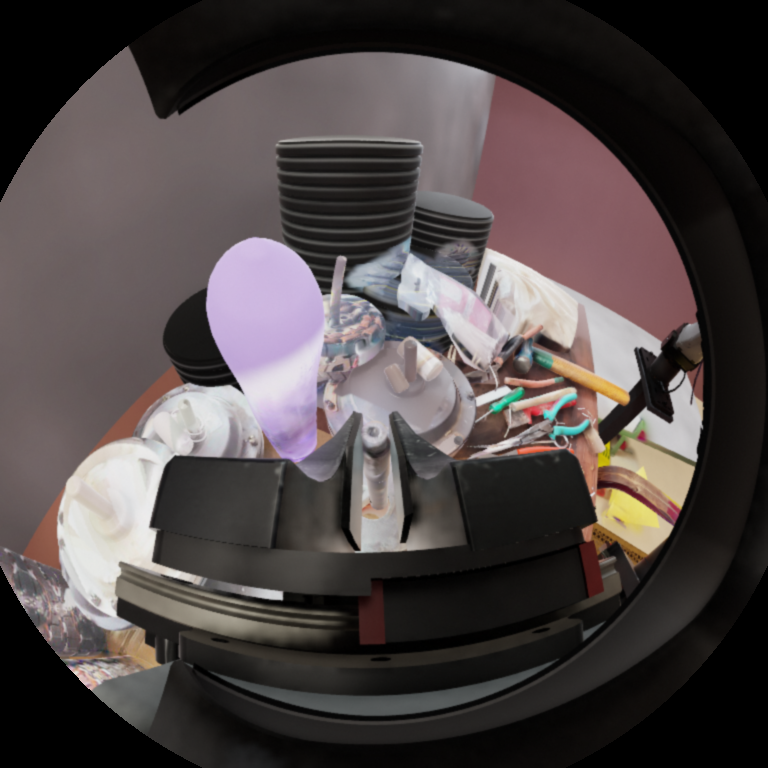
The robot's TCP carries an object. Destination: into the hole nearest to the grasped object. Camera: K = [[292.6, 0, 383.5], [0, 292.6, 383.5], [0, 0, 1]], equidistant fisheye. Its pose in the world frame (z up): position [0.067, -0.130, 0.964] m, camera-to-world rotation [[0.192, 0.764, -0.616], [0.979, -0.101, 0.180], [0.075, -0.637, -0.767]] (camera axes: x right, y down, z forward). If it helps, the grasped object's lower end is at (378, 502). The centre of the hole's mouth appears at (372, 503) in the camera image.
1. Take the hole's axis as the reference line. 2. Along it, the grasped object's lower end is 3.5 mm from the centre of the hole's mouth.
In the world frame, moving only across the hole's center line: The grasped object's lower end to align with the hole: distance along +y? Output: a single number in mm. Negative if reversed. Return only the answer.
-4.7
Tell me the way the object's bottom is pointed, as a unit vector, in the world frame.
[0.00, 0.08, -1.00]
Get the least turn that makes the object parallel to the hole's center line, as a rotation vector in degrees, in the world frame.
[-5, 0, 0]
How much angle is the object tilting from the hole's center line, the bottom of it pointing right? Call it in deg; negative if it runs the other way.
+4
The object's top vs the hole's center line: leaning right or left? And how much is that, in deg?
4 deg left
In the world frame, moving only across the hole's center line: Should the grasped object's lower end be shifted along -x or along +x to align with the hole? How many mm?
0.5 mm -x
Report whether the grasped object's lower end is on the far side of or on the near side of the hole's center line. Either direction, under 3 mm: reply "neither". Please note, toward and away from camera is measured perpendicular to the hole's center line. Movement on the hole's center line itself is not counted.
neither
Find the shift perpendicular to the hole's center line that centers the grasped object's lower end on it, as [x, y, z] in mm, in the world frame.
[-0.5, -4.7, 0.0]
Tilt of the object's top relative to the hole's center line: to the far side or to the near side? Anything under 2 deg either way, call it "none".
none
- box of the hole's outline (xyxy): [356, 488, 389, 519]
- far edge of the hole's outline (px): (375, 488)
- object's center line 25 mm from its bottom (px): (378, 492)
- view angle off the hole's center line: 16 deg
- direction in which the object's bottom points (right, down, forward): [0.00, 0.63, 0.78]
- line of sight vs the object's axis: 16 deg
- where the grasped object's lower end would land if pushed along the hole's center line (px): (378, 503)
